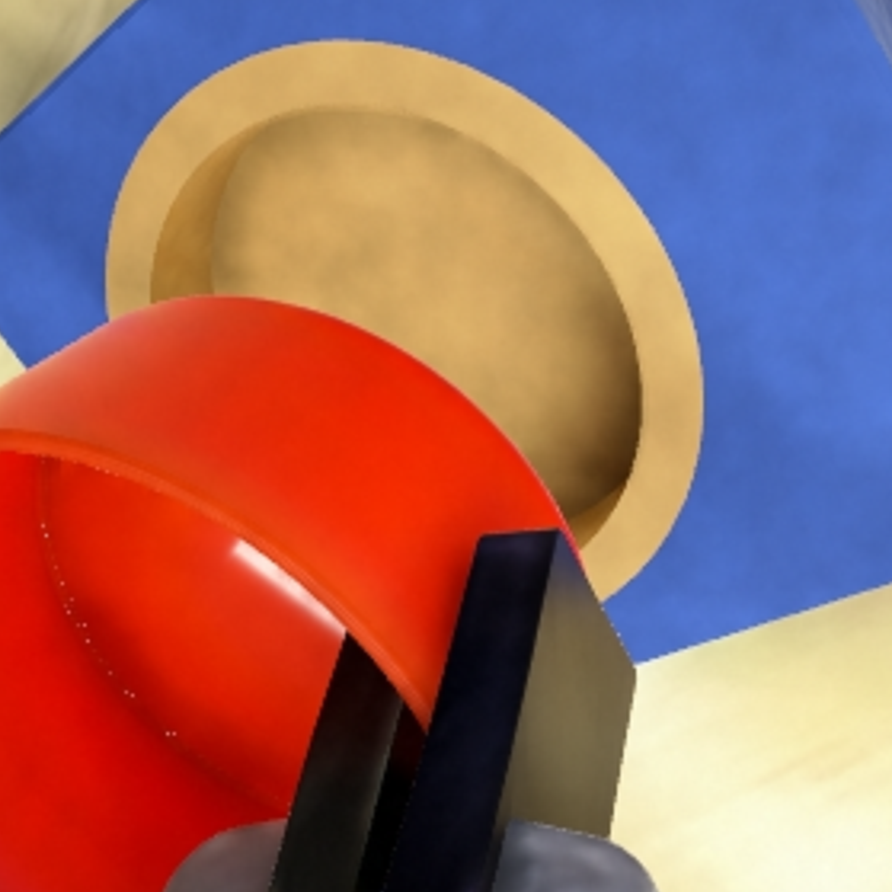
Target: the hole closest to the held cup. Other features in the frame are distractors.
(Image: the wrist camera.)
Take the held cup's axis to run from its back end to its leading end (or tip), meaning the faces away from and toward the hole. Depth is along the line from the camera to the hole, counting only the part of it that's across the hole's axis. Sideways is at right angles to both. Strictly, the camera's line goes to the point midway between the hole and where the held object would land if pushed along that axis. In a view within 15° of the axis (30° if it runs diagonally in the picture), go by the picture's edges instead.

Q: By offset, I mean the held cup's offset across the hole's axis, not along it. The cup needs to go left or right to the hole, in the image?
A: Left
